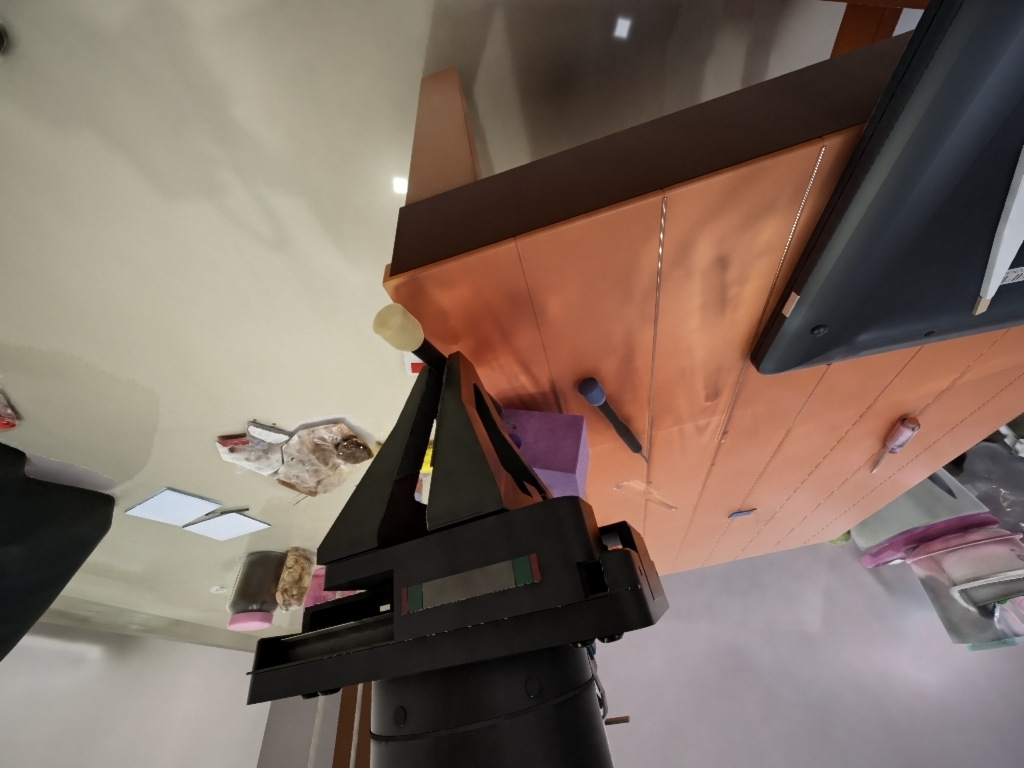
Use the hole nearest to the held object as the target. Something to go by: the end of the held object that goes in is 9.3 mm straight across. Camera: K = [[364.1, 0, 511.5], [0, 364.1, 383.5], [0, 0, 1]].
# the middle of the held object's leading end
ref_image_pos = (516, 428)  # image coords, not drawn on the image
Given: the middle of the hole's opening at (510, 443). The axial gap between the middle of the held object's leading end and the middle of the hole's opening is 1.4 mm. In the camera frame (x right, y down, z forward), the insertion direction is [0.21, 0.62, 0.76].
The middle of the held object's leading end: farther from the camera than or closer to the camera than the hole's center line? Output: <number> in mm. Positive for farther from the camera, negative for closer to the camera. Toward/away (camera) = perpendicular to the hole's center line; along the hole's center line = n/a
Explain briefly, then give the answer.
Leading end at (516, 428), hole at (510, 443)
Gap along the axis ≈ 1.4 mm
Pushed straight in, it lands at (516, 430)
Its miss has a component of 9.9 px farther from the camera
Scale that way ≈ 1.47 px/mm
Offset = 9.9 / 1.47 = 6.7 mm
Answer: +6.7

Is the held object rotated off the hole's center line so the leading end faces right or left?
right

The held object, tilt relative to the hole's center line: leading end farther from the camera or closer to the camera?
farther

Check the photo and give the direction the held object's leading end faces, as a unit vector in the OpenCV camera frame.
[0.40, 0.43, 0.81]

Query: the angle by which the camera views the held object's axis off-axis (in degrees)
31°
